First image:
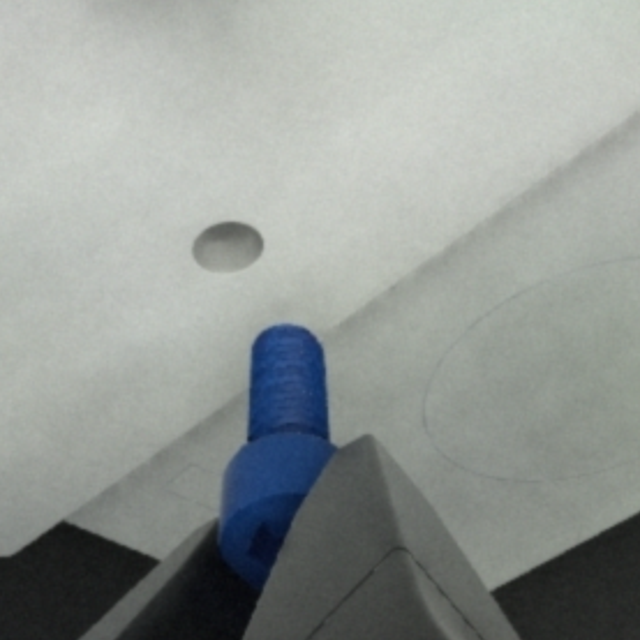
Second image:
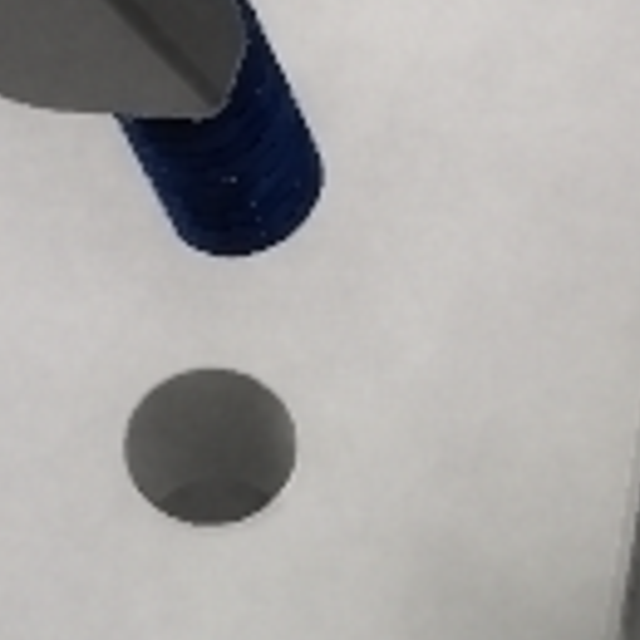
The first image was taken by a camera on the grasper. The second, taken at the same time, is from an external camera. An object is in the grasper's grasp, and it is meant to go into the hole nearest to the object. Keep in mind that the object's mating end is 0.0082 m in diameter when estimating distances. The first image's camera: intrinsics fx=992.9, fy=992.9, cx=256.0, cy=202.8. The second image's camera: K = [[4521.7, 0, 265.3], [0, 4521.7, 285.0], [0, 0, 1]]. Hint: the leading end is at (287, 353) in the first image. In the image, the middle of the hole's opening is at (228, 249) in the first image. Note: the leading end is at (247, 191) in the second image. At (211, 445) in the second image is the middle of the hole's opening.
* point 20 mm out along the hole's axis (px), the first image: (247, 369)
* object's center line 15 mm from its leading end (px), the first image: (290, 444)
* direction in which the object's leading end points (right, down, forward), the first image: [0.01, -0.47, 0.88]
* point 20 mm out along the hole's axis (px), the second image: (200, 274)
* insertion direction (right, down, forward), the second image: [0.01, 0.45, 0.89]
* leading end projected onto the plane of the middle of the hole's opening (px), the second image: (254, 368)
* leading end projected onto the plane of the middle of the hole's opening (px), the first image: (263, 232)

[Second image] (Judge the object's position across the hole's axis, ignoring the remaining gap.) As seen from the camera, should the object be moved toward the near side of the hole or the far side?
near

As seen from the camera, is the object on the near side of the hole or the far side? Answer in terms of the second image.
far

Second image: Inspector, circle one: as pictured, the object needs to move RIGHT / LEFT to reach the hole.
Left

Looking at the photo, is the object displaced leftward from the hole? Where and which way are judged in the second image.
No

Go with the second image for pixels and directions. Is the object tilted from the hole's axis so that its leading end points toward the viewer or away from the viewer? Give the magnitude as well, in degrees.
7° toward
